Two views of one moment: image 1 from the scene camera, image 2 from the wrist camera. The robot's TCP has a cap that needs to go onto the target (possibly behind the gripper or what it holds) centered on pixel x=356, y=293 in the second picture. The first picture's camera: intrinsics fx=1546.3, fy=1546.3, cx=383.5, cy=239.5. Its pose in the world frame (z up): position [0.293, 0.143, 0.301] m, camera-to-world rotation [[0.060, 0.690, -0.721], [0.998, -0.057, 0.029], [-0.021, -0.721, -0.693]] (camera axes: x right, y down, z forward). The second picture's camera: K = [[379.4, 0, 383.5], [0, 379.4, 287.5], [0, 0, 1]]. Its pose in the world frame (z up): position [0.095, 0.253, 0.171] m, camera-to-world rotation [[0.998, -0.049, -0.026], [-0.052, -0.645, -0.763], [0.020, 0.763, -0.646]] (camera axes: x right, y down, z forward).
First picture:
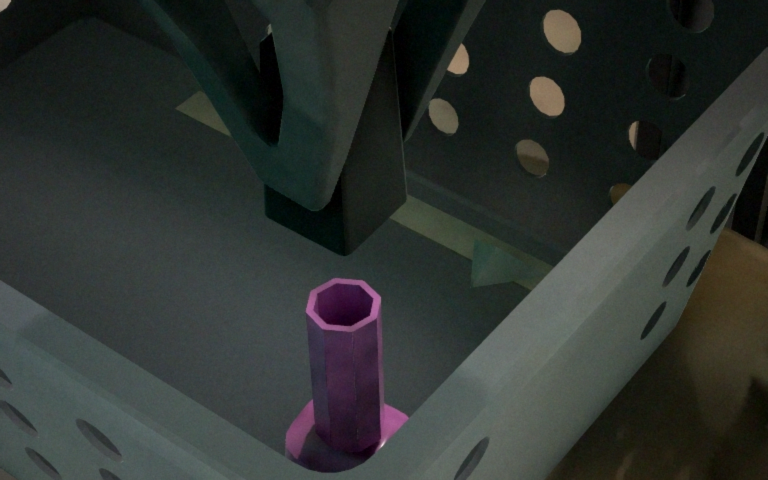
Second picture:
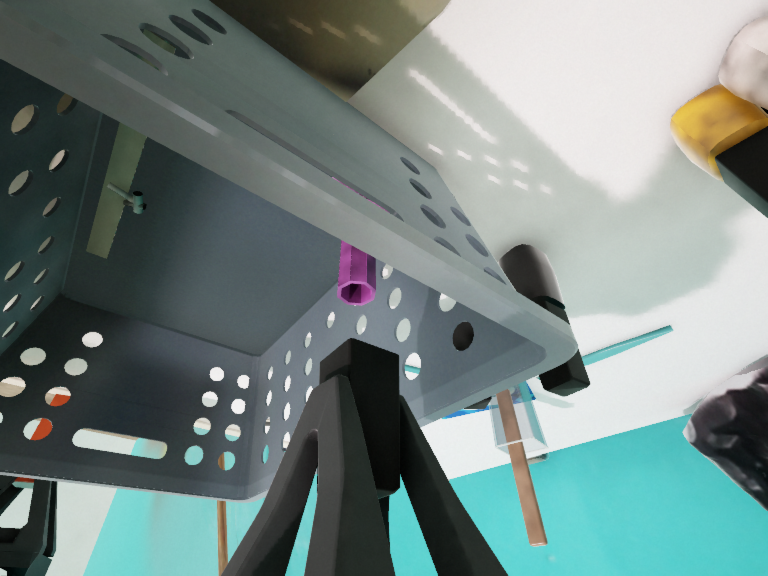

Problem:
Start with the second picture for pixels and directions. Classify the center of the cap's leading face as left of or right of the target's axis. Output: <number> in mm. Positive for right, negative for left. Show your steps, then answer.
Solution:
Leading end at (359, 359), target at (356, 293)
Gap along the axis ≈ 27.9 mm
Pushed straight on, it lands at (360, 293)
Its miss has a component of 4.4 px right
Scale that way ≈ 2.67 px/mm
Offset = 4.4 / 2.67 = 1.6 mm
So: 1.6
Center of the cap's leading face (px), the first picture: (336, 205)
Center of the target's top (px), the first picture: (343, 304)
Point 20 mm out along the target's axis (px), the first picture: (339, 230)
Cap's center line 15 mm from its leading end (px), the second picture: (358, 403)
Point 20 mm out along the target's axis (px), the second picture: (354, 338)
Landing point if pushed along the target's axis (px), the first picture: (342, 310)
